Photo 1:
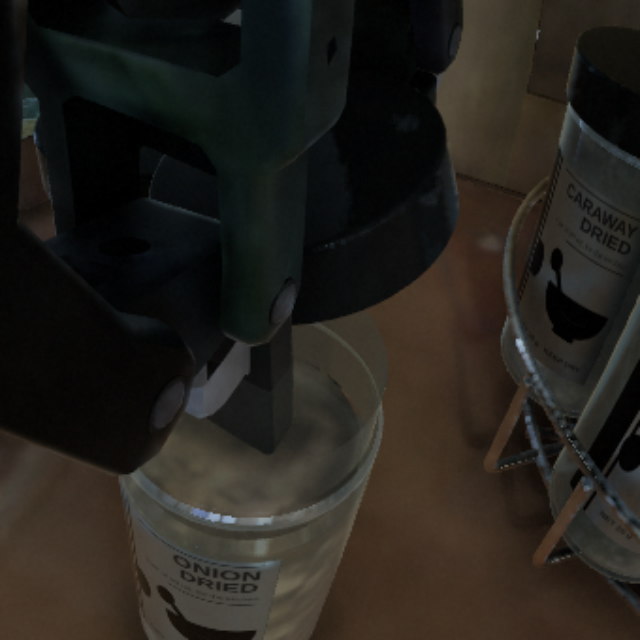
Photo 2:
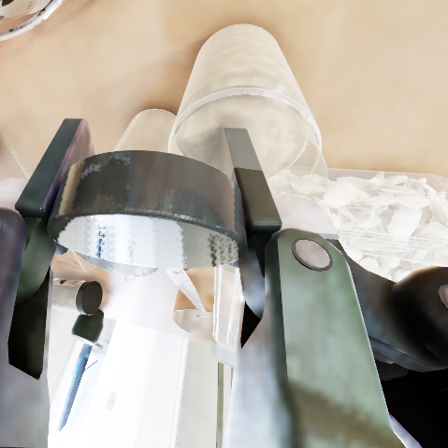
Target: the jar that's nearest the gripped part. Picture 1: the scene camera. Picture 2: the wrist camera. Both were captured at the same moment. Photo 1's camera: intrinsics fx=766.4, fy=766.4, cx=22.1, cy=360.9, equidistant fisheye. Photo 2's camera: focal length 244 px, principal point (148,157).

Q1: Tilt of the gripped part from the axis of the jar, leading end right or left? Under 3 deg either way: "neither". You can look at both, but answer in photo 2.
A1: Left
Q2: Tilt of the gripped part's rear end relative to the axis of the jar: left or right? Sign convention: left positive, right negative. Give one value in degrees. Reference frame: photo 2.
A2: -9
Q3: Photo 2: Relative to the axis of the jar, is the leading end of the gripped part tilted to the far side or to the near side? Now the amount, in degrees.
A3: 16 deg to the near side
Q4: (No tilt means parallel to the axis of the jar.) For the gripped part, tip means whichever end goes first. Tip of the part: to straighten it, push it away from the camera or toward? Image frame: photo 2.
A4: Away
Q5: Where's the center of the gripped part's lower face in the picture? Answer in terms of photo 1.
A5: (313,217)
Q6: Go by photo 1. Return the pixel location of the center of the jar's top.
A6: (251,351)
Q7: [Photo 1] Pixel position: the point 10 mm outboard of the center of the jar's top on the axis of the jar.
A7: (253,299)
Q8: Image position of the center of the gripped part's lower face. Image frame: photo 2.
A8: (150,199)
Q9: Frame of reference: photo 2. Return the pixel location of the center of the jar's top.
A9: (238,185)
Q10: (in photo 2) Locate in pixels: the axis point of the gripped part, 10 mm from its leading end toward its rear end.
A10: (146,238)
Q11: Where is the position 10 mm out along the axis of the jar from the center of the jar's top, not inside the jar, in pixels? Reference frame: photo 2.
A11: (238,216)
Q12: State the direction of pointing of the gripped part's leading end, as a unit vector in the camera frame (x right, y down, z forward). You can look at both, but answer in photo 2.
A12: [0.10, -0.83, 0.56]
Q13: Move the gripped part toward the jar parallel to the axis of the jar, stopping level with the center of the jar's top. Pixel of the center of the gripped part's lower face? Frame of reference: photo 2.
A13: (158,176)
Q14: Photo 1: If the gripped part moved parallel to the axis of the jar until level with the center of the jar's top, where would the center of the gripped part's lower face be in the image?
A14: (309,261)
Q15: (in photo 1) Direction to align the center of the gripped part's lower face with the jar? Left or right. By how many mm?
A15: 8 mm left
